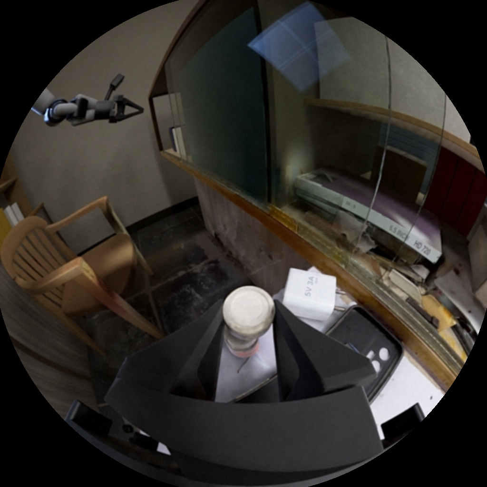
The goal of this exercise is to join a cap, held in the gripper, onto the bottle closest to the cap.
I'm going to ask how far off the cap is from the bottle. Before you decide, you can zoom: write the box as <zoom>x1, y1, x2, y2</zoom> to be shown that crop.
<zoom>200, 270, 310, 380</zoom>
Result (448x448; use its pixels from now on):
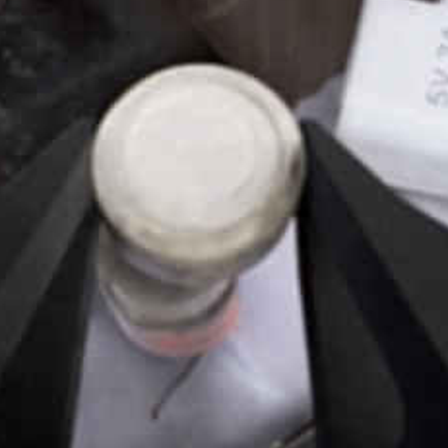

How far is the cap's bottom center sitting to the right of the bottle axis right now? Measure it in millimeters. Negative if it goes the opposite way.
7.0

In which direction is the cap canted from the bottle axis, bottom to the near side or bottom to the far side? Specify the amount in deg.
1.3 degrees to the far side

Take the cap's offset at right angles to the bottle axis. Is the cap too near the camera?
No

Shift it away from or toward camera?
Toward
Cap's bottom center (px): [197, 189]
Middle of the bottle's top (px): [165, 239]
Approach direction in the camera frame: [0.08, 0.74, 0.67]
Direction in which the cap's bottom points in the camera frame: [0.03, 0.73, 0.68]
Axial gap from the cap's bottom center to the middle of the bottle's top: 16.5 mm
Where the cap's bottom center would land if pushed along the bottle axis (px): [203, 225]
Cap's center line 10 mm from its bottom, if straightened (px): [193, 163]
